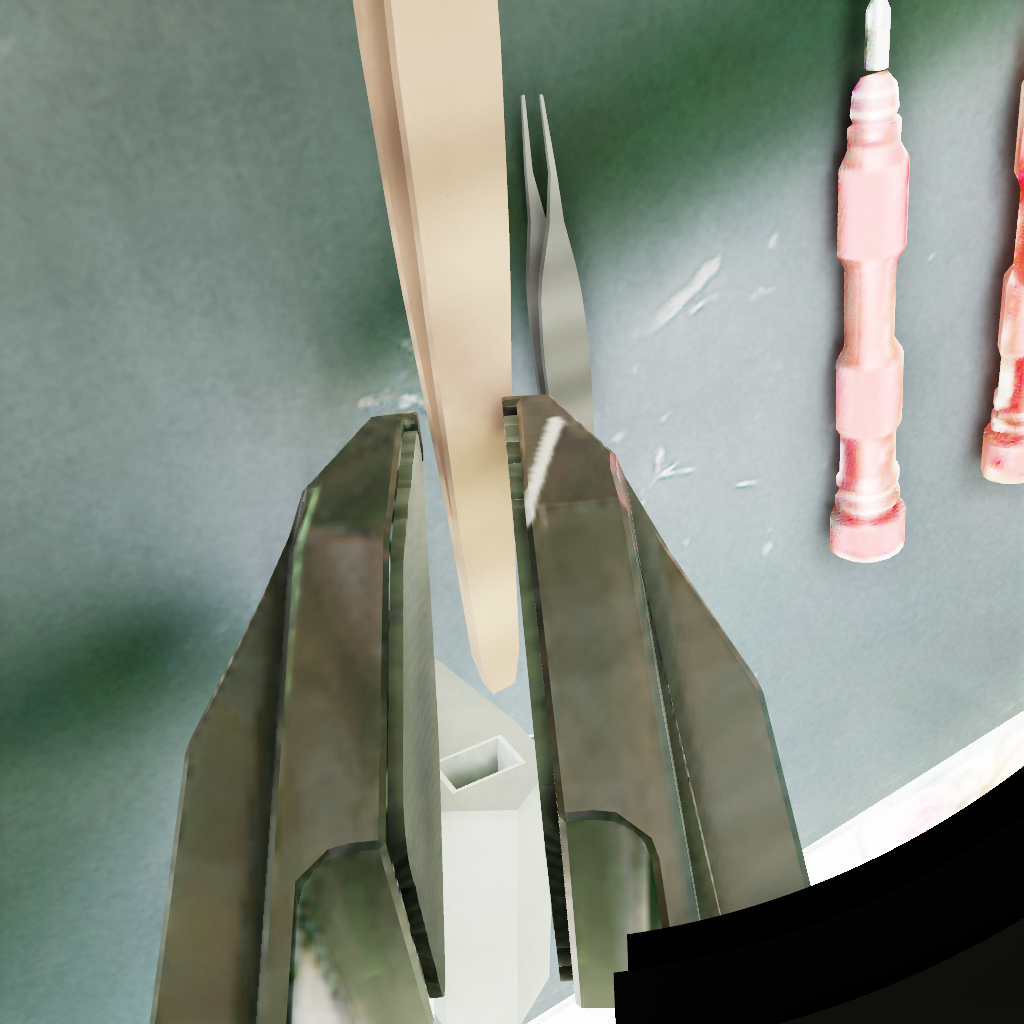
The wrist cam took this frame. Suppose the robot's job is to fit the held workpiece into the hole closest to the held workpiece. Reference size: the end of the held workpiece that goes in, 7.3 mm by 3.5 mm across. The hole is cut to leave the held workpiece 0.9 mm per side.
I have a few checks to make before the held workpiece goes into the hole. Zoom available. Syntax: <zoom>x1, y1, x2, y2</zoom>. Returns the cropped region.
<zoom>310, 410, 710, 810</zoom>
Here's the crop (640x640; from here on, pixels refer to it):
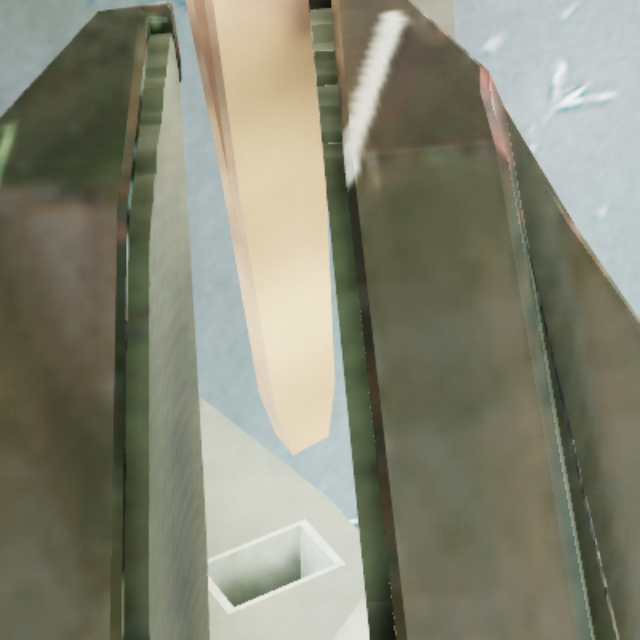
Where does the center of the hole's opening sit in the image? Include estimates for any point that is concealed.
(268, 565)
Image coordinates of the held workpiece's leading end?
(302, 435)
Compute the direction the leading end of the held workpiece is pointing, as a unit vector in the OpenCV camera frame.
[0.07, 0.75, 0.66]
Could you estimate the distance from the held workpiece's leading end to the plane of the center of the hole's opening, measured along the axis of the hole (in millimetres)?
10.7 mm
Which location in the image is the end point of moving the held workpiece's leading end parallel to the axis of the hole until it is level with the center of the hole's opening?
(302, 542)
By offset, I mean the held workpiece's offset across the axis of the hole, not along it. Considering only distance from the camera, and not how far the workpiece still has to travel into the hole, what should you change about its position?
Move it closer to the camera
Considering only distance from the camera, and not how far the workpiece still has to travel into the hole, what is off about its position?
It is too far from the camera
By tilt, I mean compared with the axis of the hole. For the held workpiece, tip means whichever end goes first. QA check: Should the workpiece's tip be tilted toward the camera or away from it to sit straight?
The tip should be tilted 11° toward the camera.
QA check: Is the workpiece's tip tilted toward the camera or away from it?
The tip is tilted 11° away from the camera.
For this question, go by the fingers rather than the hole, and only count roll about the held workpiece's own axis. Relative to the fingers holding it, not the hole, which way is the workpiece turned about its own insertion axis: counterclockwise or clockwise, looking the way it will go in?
Counterclockwise
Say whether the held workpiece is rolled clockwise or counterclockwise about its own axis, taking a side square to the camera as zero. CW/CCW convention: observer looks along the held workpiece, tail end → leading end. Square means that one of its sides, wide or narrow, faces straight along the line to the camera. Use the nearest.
Counterclockwise
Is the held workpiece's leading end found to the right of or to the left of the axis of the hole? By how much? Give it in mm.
Right, 2.8 mm
